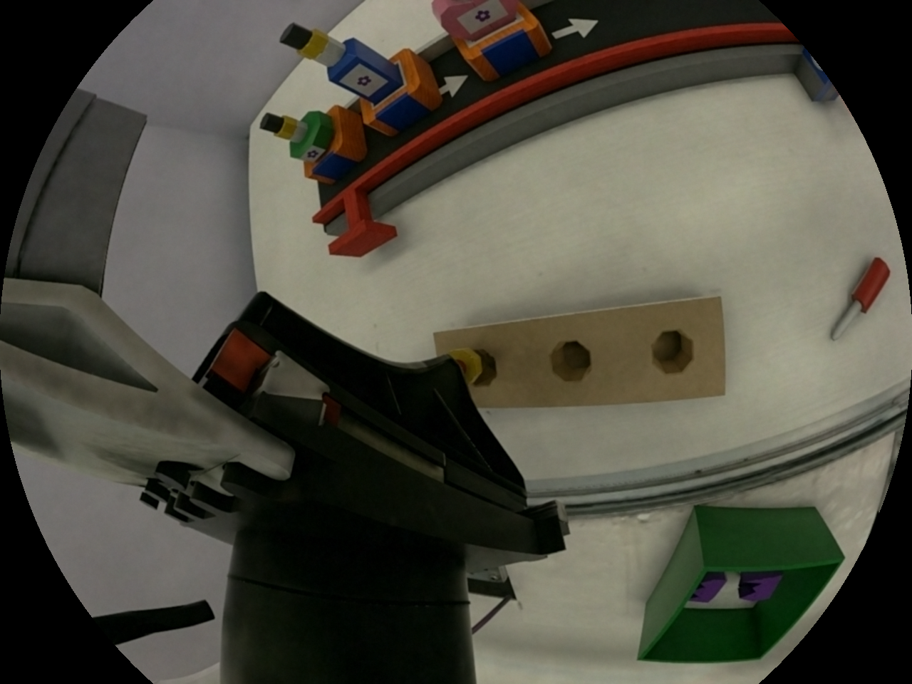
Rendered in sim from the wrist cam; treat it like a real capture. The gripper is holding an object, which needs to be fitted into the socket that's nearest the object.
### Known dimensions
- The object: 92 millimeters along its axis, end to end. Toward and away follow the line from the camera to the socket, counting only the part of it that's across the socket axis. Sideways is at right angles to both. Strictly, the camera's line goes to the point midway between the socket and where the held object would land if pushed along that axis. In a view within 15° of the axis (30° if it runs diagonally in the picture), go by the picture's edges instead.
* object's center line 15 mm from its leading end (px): [466, 365]
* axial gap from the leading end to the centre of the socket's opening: 4 mm
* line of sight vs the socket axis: 29°
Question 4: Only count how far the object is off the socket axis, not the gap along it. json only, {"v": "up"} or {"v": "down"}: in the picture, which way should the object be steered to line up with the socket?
{"v": "down"}
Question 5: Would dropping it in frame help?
Yes
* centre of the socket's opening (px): [478, 368]
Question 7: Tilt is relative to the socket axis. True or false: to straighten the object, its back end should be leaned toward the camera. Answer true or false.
false
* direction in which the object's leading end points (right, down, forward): [0.35, -0.07, 0.93]
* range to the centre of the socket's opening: 21.2 cm
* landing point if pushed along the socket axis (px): [476, 360]
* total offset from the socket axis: 5 mm
